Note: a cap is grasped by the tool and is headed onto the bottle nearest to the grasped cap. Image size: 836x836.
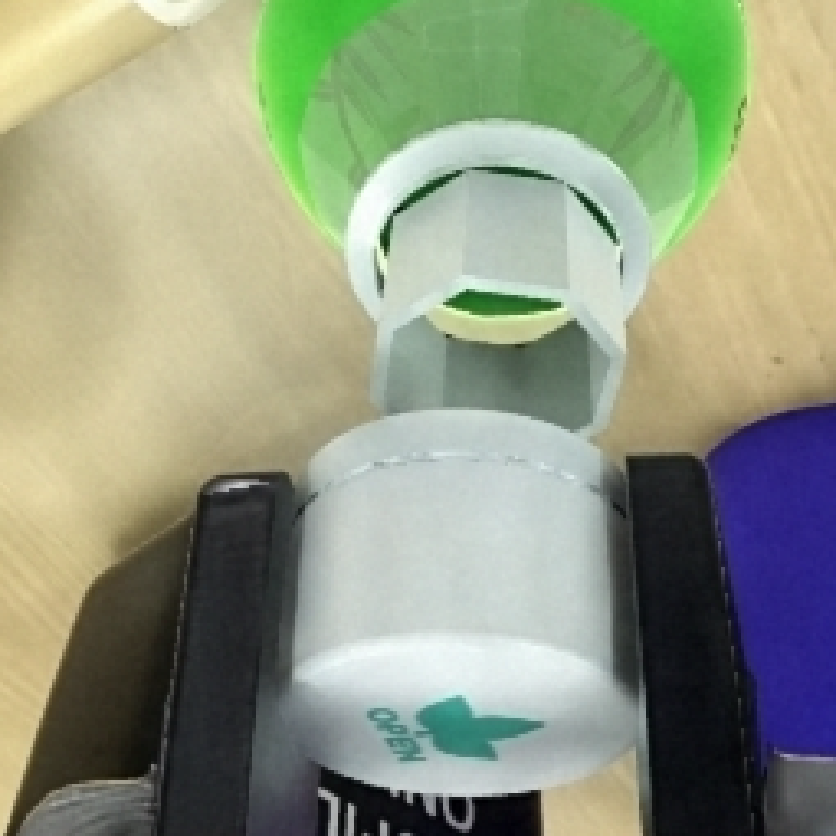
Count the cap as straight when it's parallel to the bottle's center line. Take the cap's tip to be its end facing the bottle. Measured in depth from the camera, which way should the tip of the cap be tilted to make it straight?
Away from the camera
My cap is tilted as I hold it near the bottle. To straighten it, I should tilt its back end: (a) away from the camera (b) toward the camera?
b
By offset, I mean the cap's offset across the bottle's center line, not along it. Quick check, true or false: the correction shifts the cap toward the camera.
True
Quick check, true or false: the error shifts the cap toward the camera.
False
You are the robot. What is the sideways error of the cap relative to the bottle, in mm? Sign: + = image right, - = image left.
-2.3 mm
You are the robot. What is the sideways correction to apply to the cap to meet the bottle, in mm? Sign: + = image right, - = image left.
+2.3 mm
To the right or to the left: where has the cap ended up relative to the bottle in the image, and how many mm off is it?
To the left, 2.3 mm
